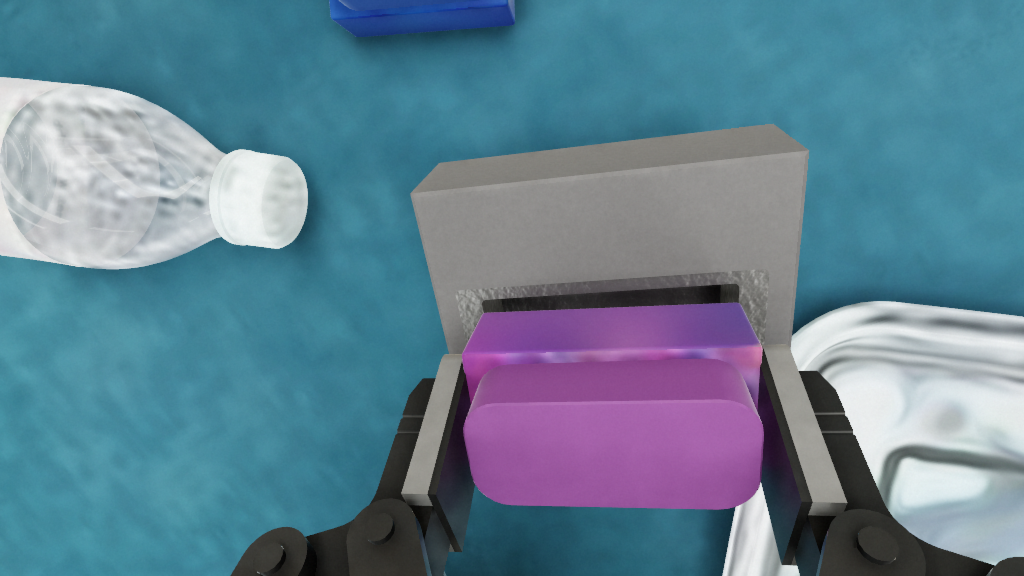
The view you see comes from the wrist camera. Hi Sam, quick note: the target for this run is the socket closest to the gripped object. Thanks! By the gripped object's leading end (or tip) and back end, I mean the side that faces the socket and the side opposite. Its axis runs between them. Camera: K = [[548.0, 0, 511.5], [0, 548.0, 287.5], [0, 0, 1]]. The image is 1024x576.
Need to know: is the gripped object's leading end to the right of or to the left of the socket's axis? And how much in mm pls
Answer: 0 mm
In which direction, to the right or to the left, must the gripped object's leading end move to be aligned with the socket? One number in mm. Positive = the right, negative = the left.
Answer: 0
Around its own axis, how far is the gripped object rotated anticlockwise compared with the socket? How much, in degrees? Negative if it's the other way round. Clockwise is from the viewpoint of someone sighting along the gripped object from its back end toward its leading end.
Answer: -1
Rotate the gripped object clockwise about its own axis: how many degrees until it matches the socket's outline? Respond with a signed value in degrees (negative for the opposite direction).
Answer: -1
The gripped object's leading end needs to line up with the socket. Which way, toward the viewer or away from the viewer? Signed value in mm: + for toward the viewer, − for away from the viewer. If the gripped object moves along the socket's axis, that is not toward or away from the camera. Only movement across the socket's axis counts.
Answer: 0
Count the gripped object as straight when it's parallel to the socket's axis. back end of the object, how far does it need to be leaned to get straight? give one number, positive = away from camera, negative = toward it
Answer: +5°
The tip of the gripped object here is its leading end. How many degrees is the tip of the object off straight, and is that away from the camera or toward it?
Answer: 5°, away from the camera
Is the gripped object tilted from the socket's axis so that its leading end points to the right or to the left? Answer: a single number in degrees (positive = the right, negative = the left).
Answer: 0
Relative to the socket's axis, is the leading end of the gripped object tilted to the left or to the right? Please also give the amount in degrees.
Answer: 0°
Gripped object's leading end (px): [608, 361]
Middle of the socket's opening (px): [609, 346]
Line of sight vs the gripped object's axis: 31°
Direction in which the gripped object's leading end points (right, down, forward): [0.15, -0.39, 0.91]
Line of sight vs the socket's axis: 34°
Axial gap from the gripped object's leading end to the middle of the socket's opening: 7 mm
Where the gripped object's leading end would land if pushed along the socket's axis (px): [608, 345]
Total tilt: 5°
